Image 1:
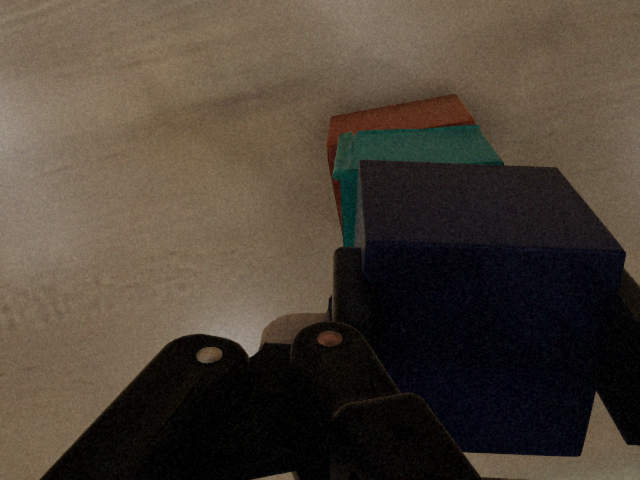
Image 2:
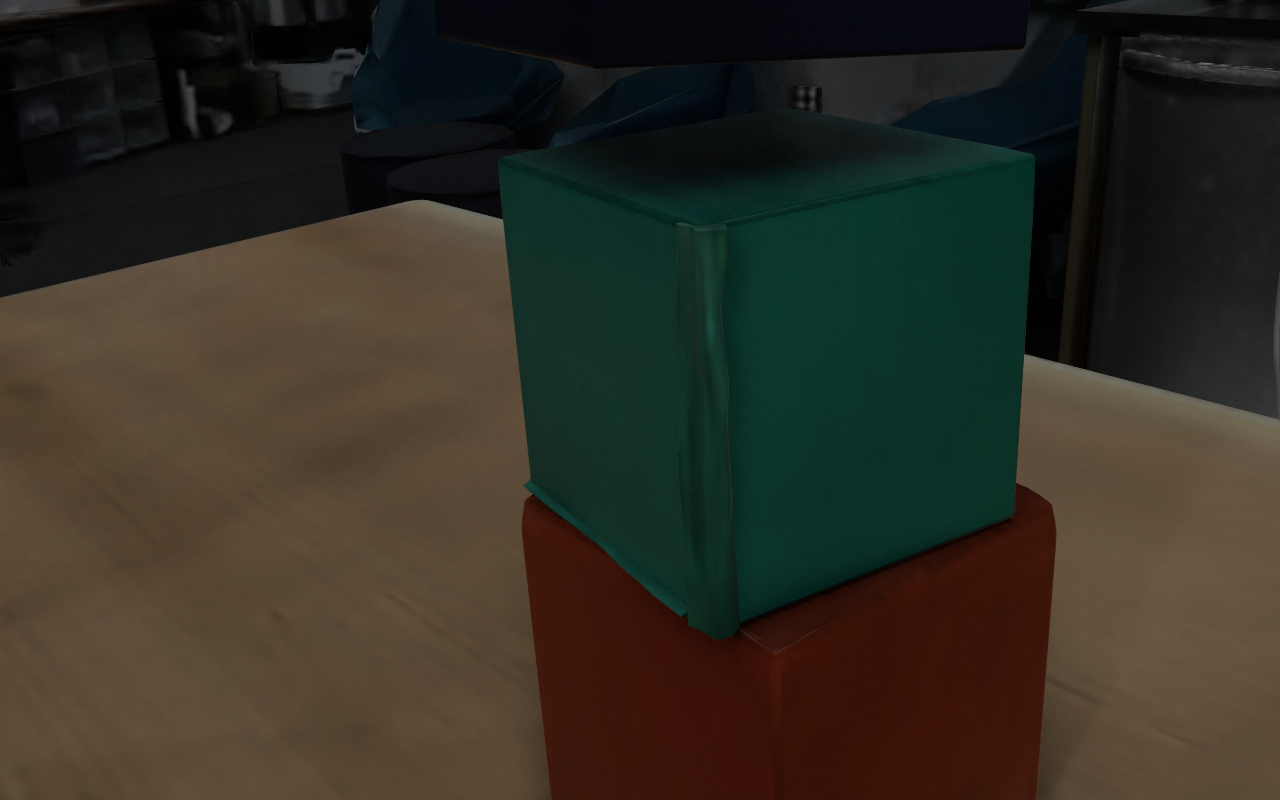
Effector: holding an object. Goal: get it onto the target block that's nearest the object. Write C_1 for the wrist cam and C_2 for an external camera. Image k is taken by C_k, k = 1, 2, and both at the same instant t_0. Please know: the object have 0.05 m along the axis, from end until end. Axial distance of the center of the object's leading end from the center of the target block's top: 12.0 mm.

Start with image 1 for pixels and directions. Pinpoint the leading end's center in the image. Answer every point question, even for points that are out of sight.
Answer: [448, 252]

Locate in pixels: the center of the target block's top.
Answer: [419, 242]

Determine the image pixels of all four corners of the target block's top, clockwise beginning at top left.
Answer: [332, 169], [505, 160], [502, 312], [341, 318]

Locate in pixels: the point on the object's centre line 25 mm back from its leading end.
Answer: [462, 298]

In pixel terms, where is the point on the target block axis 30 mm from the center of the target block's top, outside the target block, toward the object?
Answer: [429, 286]

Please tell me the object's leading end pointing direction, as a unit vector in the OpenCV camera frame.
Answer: [0.03, -0.41, 0.91]

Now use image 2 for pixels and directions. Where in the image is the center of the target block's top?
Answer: [755, 155]

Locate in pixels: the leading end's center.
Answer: [707, 44]

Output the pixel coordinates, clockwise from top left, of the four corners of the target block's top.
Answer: [491, 156], [788, 105], [1052, 154], [704, 231]

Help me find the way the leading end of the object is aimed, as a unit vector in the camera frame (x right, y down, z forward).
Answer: [0.00, 0.94, 0.34]

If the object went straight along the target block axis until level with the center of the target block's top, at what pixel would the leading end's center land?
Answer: [711, 149]

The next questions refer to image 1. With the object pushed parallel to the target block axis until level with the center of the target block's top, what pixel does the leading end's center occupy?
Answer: [443, 236]

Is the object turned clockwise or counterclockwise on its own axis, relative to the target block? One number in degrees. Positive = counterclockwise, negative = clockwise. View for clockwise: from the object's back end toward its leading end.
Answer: -6

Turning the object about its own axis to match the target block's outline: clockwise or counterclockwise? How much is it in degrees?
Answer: 6° counterclockwise

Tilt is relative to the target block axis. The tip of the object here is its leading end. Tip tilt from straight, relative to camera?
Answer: 4° toward the camera.

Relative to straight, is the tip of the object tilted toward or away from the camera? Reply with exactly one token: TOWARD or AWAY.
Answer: TOWARD

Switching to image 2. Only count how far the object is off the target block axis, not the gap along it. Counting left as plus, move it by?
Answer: -5.1 mm

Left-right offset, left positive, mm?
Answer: 5.1 mm

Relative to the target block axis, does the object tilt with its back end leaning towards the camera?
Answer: no

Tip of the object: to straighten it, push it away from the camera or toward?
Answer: Away
